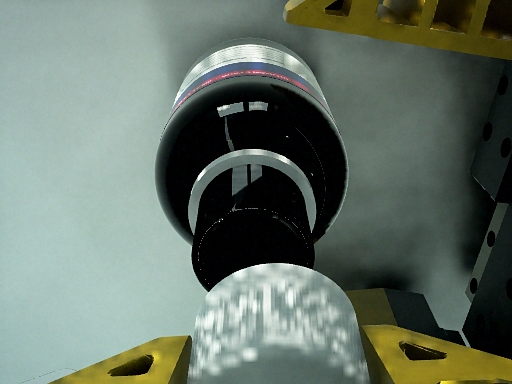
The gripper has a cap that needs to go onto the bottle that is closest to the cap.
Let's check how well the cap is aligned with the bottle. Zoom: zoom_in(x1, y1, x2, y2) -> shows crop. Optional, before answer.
zoom_in(150, 104, 430, 384)
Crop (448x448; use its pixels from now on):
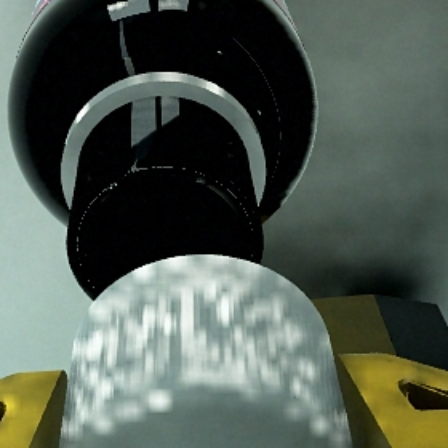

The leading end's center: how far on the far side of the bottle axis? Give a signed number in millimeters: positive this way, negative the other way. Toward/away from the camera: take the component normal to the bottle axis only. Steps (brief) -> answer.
Leading end at [201, 361], bottle at [165, 246]
Gap along the axis ≈ 14.1 mm
Pushed straight on, it lands at [196, 286]
Its miss has a component of 41.9 px away from the camera
Scale that way ≈ 7.14 px/mm
Offset = 41.9 / 7.14 = 5.9 mm
Answer: 5.9

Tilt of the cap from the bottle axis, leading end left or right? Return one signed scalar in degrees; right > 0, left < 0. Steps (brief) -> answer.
Leading end at [201, 361]
10 mm back along its center line: [204, 429]
If it were straight, that would be at [206, 427]
The difference has a component of 2.4 px left
At about 10.33 px/mm, that's 2.4 / 10.33 = 0.2 mm
Its back end leans asin(0.2 / 10) = 1° that way, so its leading end points right
Answer: 1
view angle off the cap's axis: 40°
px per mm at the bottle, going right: 8.5
